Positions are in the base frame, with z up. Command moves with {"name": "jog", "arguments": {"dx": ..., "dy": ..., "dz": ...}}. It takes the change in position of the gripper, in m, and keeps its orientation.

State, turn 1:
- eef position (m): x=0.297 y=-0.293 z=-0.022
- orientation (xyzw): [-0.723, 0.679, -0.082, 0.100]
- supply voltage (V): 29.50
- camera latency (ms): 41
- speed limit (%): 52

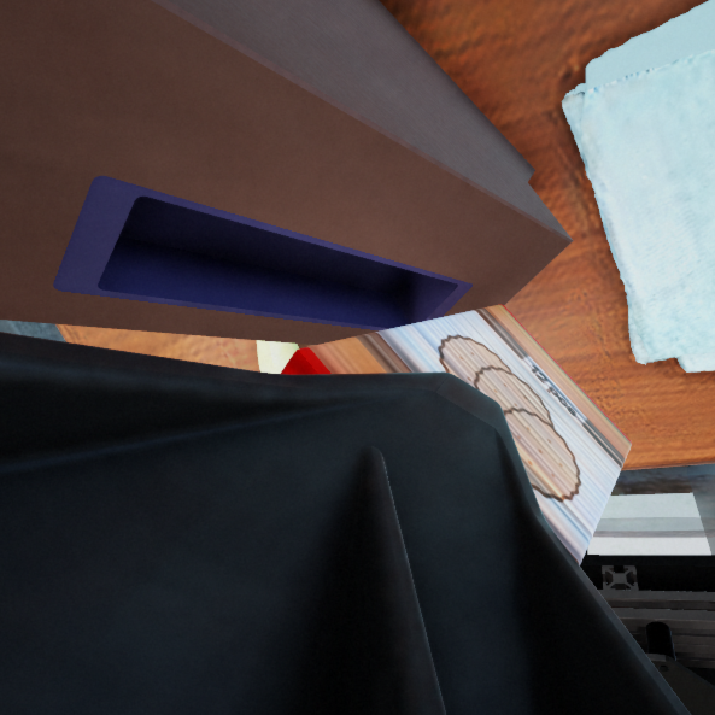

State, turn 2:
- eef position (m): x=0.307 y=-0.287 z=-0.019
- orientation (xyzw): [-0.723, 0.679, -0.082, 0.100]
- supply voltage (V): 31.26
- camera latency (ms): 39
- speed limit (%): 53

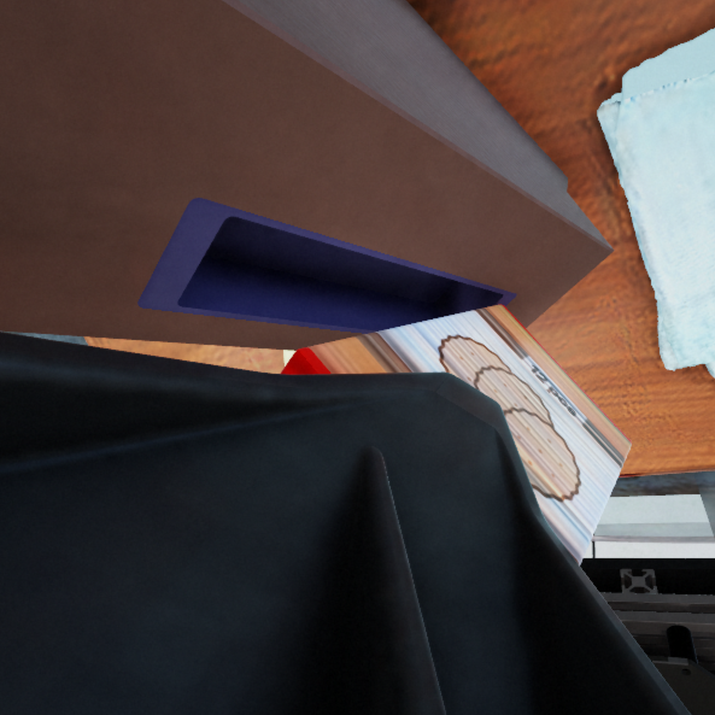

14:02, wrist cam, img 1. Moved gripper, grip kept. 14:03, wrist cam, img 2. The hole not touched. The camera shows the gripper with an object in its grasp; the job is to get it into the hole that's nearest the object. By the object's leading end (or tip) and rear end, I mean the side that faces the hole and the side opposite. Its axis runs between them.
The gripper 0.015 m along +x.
{"name": "jog", "arguments": {"dx": 0.015, "dy": 0.000, "dz": 0.000}}
